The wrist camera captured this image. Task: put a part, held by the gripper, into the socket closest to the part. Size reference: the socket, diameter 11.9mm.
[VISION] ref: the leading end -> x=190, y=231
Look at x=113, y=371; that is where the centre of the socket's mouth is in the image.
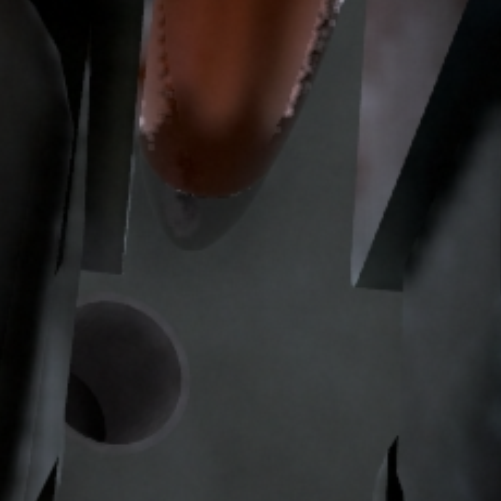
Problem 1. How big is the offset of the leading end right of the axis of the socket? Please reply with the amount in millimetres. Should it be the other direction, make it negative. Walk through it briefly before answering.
Leading end at x=190, y=231, socket at x=113, y=371
Gap along the axis ≈ 8.6 mm
Pushed straight in, it lands at x=148, y=268
Its miss has a component of 31.4 px right
Scale that way ≈ 11.69 px/mm
Offset = 31.4 / 11.69 = 2.7 mm
Answer: 2.7
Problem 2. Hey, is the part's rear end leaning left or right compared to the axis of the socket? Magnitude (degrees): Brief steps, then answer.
Leading end at x=190, y=231
20 mm back along its center line: x=216, y=99
If it were straight, that would be at x=308, y=126
The difference has a component of 86.9 px left
At about 13.62 px/mm, that's 86.9 / 13.62 = 6.4 mm
Its rear end leans asin(6.4 / 20) = 19° that way, so its leading end points right
Answer: Left, 19 degrees
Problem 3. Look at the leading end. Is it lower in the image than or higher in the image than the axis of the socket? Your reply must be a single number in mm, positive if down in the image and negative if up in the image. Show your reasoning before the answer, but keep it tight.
Leading end at x=190, y=231, socket at x=113, y=371
Gap along the axis ≈ 8.6 mm
Pushed straight in, it lands at x=148, y=268
Its miss has a component of 108.4 px up in the image
Scale that way ≈ 11.6 px/mm
Offset = 108.4 / 11.6 = 9.3 mm
Answer: -9.3
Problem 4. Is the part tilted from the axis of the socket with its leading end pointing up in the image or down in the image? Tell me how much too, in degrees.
Down, 3 degrees
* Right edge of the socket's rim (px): x=181, y=382
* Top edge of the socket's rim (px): x=116, y=301
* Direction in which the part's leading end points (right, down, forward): [-0.15, 0.46, 0.88]
